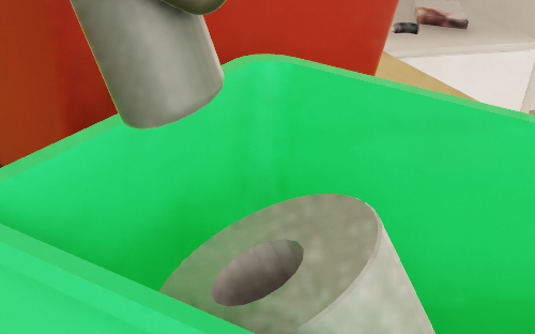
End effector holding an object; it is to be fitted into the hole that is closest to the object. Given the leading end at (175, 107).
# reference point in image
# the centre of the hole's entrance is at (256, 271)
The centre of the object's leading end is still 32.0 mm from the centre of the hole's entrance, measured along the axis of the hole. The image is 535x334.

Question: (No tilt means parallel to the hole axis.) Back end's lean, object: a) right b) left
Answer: a
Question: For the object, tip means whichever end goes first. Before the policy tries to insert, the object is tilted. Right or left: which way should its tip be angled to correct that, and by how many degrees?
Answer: Right, 8 degrees
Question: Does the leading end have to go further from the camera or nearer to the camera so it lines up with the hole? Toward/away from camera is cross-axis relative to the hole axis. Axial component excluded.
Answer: Further
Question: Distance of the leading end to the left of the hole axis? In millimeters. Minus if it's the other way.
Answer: -2.0
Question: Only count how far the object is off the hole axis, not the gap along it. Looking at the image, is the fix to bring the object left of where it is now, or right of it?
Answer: The fix is to bring it left.
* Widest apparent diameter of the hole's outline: 102 px
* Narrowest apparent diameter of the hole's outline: 49 px
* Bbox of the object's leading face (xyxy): [125, 81, 227, 134]
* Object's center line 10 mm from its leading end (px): (149, 41)
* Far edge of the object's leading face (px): (167, 94)
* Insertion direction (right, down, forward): [0.51, 0.73, 0.46]
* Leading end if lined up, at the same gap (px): (160, 108)
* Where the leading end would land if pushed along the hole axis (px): (272, 274)
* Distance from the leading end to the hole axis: 4.0 mm
